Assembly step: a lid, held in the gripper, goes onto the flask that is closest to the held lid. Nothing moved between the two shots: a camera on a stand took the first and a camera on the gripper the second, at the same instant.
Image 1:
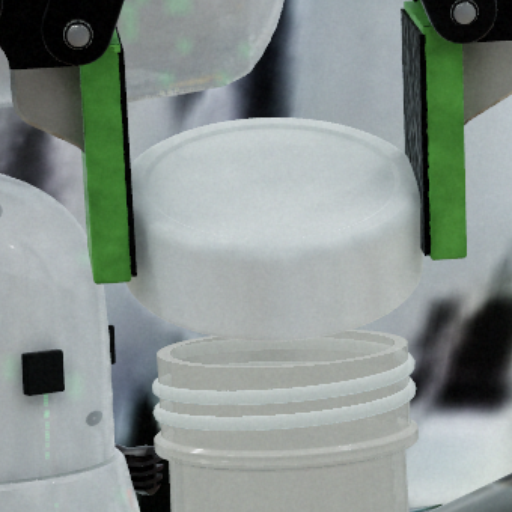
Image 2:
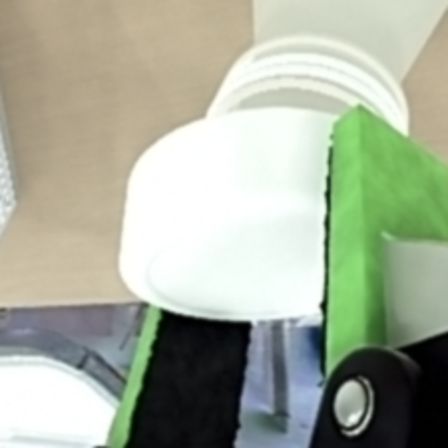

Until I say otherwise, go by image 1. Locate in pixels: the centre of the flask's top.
[280, 347]
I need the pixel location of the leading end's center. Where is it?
[273, 270]
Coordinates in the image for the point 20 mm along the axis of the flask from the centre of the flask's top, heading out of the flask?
[275, 237]
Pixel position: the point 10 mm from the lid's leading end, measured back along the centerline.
[272, 221]
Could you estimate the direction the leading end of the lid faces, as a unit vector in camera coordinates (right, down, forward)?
[-0.01, 0.86, 0.51]
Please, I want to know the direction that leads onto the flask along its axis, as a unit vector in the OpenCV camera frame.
[0.04, 0.99, 0.17]
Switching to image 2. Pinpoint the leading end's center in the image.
[267, 190]
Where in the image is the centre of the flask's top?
[298, 162]
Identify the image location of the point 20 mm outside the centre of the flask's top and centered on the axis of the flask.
[280, 227]
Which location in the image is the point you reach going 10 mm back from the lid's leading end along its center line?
[270, 234]
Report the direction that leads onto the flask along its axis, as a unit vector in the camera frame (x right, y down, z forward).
[0.19, -0.63, 0.76]
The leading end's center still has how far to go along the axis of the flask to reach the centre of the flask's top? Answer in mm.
13.4 mm
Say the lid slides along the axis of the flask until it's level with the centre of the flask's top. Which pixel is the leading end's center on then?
[280, 149]
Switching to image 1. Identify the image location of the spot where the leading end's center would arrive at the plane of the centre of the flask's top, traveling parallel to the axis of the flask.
[277, 343]
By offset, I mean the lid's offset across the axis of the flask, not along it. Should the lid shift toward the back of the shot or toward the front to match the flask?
Toward the front
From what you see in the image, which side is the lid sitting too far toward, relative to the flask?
The left
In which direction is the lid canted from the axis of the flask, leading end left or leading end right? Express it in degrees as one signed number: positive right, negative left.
-1
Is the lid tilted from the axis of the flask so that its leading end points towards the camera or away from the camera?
Away
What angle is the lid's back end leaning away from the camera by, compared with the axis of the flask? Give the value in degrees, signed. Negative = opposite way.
-21
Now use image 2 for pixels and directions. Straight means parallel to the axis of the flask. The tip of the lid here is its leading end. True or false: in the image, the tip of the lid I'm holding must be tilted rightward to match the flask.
True
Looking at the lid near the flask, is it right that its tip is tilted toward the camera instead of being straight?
Yes
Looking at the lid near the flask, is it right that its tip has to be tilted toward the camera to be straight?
No
